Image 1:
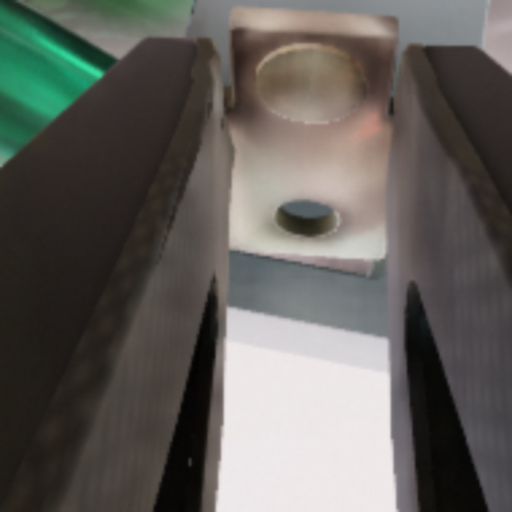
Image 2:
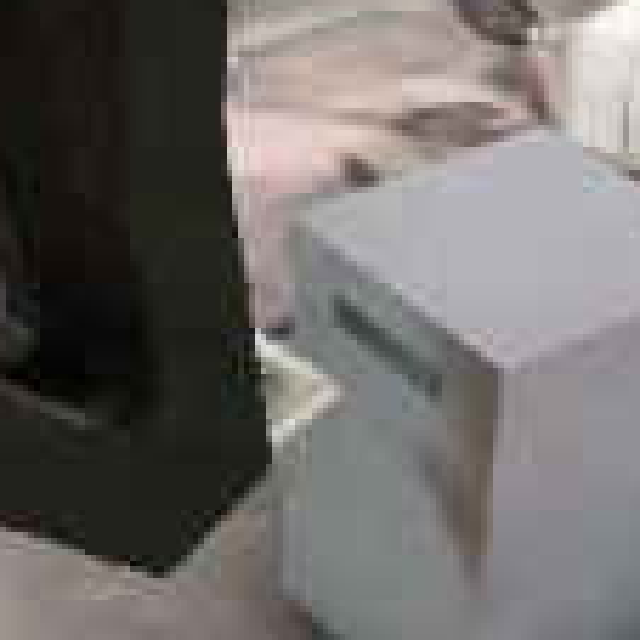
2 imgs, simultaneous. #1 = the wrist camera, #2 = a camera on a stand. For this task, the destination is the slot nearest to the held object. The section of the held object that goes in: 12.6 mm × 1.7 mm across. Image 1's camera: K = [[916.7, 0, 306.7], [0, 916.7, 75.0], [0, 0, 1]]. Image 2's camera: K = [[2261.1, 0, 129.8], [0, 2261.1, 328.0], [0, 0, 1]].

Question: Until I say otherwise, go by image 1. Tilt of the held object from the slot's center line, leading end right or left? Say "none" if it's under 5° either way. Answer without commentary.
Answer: none
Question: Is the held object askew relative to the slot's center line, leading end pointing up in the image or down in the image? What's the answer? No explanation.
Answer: Down
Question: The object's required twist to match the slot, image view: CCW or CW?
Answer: CW
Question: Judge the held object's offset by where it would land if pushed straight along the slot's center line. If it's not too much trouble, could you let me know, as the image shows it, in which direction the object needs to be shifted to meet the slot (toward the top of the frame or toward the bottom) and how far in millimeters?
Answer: Toward the top of the frame, 2 mm
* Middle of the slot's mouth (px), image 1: [299, 246]
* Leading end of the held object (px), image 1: [305, 247]
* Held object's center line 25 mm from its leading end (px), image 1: [314, 28]
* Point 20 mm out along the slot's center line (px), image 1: [299, 188]
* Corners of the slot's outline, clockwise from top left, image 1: [229, 216], [377, 245], [371, 277], [222, 248]
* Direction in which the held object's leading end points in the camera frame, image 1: [-0.02, 0.67, 0.75]
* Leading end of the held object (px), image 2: [294, 360]
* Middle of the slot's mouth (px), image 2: [385, 347]
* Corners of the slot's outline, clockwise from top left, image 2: [339, 297], [435, 370], [433, 398], [337, 324]
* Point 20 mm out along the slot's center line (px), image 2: [201, 422]
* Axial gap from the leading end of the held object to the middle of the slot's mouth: 10 mm
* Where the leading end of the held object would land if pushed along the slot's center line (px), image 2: [380, 325]
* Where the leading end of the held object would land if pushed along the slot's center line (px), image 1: [304, 268]
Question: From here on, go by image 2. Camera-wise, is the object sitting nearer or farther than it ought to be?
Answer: nearer
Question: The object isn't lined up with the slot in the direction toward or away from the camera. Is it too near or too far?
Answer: Too near
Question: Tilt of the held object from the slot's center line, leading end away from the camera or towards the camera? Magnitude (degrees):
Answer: Towards, 11°
